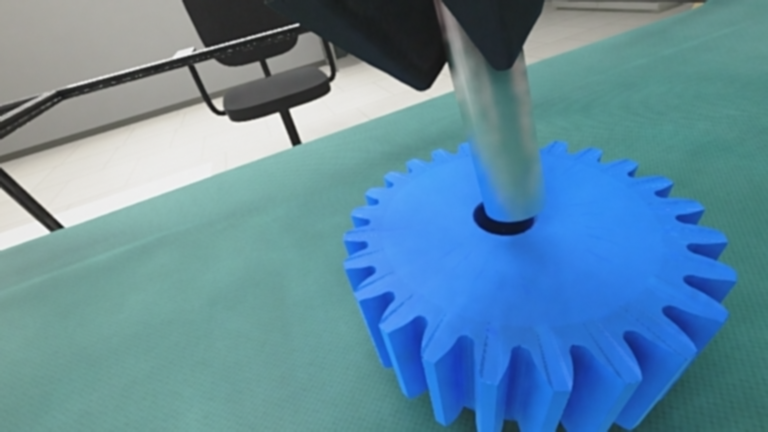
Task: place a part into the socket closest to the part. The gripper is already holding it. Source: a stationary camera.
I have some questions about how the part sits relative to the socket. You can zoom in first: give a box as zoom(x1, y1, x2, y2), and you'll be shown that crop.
zoom(350, 0, 740, 390)
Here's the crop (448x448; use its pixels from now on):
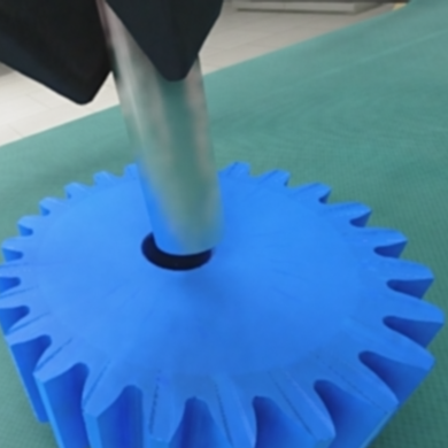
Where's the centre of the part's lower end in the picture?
(190, 237)
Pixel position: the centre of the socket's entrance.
(176, 247)
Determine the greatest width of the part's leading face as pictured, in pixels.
71 px
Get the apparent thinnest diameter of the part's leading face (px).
34 px
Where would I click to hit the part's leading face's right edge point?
(226, 232)
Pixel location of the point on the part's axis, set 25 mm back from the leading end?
(161, 99)
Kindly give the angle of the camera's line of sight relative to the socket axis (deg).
50.3°
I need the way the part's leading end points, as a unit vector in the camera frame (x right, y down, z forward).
[0.35, 0.83, 0.43]
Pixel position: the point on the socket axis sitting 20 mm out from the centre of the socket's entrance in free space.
(181, 160)
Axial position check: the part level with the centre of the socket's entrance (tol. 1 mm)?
No
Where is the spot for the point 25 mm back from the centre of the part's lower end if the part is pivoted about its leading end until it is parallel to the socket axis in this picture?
(201, 97)
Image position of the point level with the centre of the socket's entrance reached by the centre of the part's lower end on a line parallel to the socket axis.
(187, 271)
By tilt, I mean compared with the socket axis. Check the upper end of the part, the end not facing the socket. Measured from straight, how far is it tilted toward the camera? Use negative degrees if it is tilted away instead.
-7.0°
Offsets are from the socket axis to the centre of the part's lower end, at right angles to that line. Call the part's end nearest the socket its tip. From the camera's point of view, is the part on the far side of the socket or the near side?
The near side
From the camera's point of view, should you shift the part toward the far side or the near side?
The far side
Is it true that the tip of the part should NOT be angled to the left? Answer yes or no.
no
